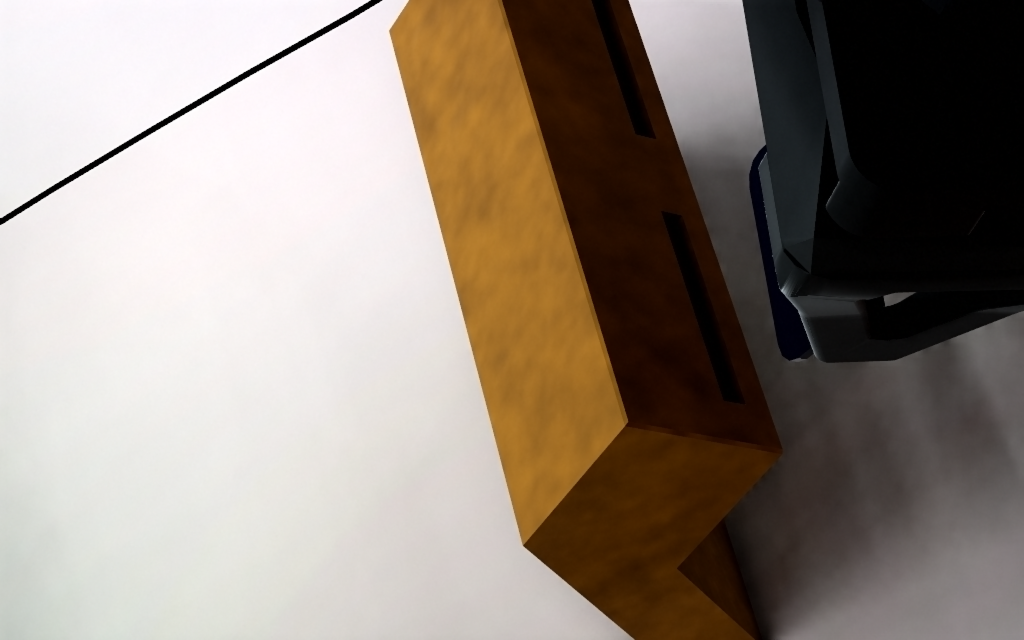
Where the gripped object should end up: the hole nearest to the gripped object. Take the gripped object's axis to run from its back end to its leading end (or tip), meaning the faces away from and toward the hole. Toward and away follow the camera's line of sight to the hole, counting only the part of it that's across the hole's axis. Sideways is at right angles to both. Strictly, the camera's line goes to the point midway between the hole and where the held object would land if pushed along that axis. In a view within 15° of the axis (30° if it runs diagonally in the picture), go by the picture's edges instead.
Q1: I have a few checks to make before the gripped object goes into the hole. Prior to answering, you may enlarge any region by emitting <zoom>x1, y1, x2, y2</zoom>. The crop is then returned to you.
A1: <zoom>570, 100, 940, 470</zoom>
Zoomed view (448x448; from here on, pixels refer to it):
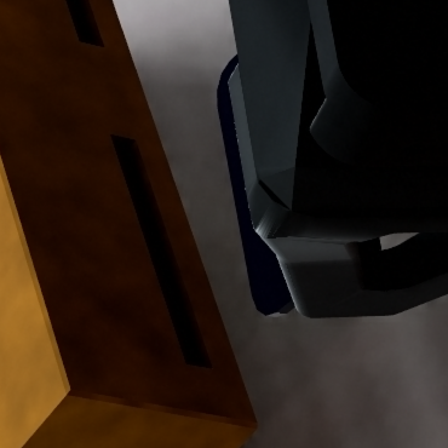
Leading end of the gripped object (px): [239, 200]
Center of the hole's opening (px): [160, 248]
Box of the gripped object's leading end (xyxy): [213, 87, 266, 318]
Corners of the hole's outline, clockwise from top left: [110, 134], [135, 140], [212, 368], [186, 363]
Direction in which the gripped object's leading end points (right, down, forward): [-0.44, 0.44, 0.78]
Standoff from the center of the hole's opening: 10.9 mm
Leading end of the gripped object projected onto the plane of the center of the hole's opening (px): [199, 248]
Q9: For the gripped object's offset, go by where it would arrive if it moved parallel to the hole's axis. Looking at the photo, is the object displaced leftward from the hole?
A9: No
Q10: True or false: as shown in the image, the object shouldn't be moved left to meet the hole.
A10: False
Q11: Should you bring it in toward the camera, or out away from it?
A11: In toward the camera
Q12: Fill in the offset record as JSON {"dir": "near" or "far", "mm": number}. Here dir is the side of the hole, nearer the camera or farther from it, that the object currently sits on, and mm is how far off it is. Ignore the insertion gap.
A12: {"dir": "far", "mm": 6.5}
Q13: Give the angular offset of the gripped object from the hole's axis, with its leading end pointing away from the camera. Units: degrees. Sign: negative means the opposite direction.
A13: 13.4
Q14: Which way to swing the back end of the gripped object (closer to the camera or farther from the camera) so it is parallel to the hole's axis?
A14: Farther
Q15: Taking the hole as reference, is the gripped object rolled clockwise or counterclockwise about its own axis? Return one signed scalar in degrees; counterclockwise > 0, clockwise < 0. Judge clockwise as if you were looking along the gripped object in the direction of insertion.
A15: 1.3
